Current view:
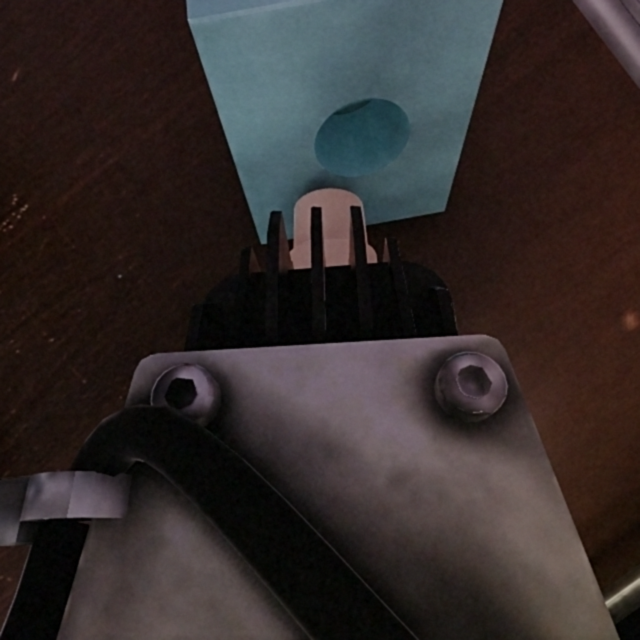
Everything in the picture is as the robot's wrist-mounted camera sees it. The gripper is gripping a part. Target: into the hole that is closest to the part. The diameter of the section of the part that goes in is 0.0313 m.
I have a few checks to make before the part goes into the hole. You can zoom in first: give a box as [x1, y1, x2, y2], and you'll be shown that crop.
[180, 40, 460, 320]
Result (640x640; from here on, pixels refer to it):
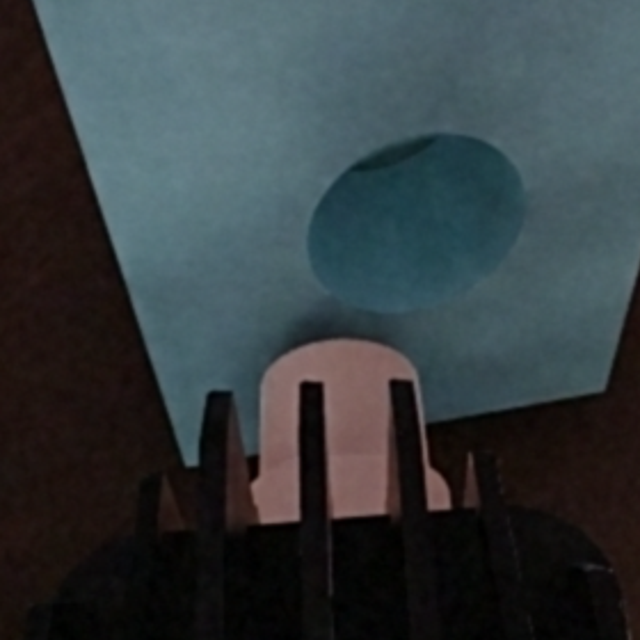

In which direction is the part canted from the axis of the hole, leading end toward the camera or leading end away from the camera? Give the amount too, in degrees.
toward, 6°

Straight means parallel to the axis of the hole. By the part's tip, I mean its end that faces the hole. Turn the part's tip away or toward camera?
away

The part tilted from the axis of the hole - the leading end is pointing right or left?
right

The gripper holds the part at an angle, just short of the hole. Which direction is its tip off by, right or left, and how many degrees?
Right, 9 degrees

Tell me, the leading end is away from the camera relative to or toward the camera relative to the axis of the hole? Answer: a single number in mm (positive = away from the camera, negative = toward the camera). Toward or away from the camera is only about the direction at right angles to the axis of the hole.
16

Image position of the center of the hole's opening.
(416, 231)

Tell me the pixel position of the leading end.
(339, 381)

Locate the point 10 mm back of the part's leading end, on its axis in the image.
(342, 438)

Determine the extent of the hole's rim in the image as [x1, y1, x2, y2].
[307, 133, 525, 312]

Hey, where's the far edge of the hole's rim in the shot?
(430, 307)

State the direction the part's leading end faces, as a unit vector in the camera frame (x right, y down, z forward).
[-0.04, -0.95, 0.31]

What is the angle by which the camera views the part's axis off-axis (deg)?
58°

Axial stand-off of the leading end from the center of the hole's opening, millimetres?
9 mm

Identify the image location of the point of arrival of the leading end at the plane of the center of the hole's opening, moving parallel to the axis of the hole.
(329, 338)

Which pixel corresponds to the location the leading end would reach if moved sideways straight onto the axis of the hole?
(429, 277)
